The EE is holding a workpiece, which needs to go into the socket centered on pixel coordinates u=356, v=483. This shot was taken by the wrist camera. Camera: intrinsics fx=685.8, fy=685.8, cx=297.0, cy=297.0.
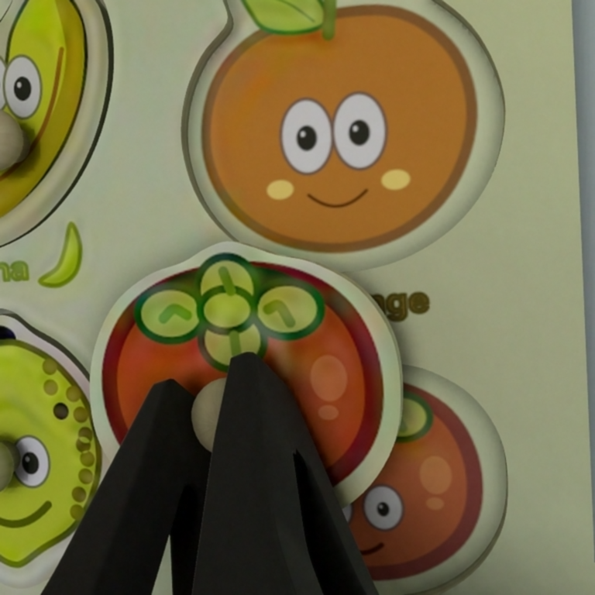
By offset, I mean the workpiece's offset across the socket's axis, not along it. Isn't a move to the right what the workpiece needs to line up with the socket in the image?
Yes
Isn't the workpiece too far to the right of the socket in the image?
No
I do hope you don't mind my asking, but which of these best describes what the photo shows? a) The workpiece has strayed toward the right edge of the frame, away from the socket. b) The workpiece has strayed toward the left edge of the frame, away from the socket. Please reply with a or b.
b
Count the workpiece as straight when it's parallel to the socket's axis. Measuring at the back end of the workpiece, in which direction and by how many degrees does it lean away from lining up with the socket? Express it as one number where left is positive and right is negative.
+2°
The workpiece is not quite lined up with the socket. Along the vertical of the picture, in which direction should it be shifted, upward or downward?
Downward
